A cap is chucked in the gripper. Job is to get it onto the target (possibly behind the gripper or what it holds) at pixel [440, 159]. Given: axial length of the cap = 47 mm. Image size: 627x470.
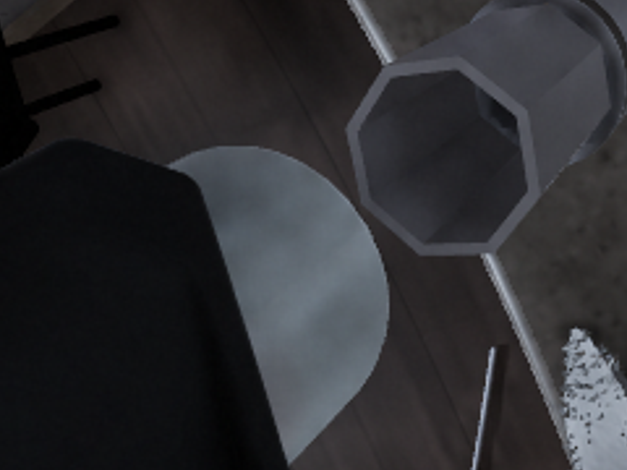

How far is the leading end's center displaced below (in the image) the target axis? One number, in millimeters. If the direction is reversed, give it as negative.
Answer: +9.6

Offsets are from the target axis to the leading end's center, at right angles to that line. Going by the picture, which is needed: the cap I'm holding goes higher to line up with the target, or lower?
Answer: higher

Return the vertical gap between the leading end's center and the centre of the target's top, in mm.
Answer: 23.2 mm

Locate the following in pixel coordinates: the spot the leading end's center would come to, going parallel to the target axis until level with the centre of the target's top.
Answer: (358, 209)

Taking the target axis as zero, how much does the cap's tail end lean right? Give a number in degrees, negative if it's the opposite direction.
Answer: +1

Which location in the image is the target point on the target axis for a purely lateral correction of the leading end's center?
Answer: (356, 225)

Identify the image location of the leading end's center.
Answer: (264, 279)

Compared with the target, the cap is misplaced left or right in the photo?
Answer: Left

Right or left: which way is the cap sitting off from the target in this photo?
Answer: left
